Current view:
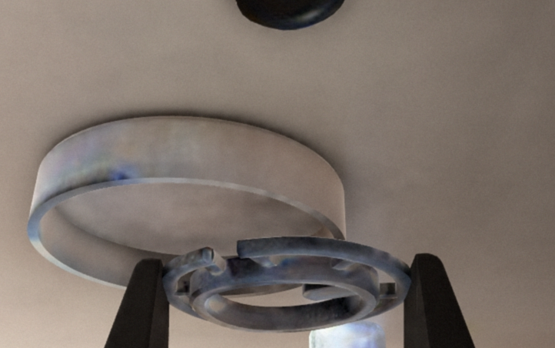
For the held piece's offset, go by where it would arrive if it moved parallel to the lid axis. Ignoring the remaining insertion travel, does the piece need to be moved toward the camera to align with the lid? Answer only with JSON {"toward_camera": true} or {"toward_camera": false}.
{"toward_camera": true}
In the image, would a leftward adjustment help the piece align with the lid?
Yes
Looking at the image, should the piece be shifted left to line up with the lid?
Yes
